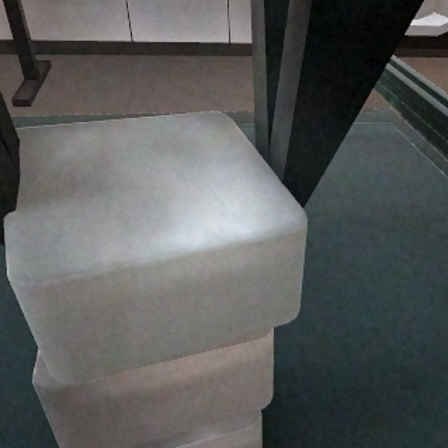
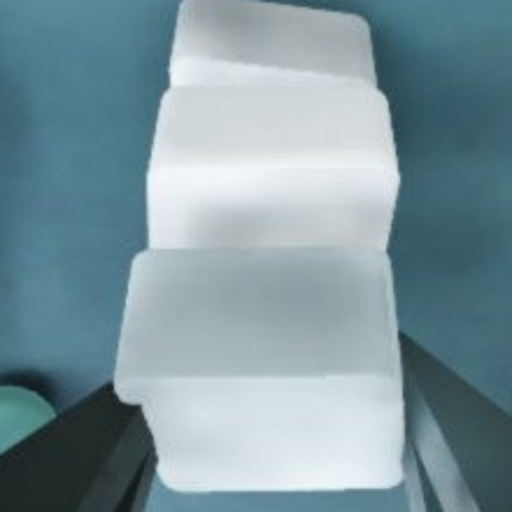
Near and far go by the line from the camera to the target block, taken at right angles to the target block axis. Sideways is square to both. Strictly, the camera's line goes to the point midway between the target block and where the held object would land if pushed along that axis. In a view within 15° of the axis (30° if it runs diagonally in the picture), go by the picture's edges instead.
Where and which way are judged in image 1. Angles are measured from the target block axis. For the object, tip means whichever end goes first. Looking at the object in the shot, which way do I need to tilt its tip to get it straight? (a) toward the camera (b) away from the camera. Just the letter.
a
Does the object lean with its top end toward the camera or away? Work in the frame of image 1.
toward
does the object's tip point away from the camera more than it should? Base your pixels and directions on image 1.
yes
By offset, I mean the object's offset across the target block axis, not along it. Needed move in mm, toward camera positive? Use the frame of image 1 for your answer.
-5.3 mm
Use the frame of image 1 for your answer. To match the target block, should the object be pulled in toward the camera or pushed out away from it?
Pushed out
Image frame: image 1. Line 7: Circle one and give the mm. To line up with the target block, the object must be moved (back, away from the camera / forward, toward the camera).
Back, away from the camera, 5.3 mm
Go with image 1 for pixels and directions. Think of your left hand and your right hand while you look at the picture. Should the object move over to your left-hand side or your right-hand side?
It should move over to the left-hand side.
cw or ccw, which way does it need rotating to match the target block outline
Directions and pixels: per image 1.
cw
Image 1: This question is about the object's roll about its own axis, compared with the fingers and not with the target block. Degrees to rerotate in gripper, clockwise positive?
+6°
